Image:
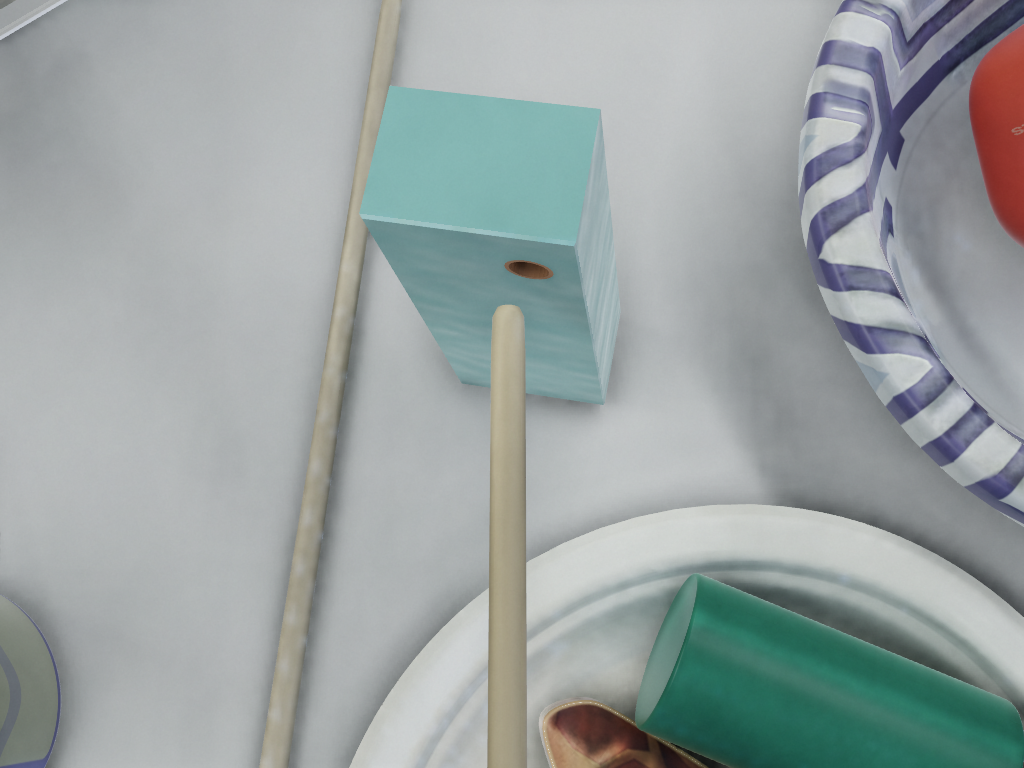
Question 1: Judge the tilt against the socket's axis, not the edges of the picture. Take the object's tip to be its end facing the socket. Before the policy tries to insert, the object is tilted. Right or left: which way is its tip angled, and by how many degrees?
Left, 10 degrees
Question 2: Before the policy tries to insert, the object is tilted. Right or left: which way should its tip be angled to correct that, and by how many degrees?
Right, 10 degrees
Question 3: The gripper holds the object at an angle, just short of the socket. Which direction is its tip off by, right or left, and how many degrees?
Left, 10 degrees
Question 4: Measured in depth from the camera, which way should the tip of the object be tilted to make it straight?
Toward the camera
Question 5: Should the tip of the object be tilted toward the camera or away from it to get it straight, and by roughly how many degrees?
Toward the camera, 5°
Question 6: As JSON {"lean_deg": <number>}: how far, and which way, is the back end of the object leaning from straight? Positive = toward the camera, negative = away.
{"lean_deg": 5}
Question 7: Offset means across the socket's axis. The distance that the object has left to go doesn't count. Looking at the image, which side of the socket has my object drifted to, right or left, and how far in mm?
Left, 1.8 mm
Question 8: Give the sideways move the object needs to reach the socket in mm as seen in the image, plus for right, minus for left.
+1.8 mm
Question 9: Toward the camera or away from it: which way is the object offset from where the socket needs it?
Toward
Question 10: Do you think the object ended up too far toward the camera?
Yes
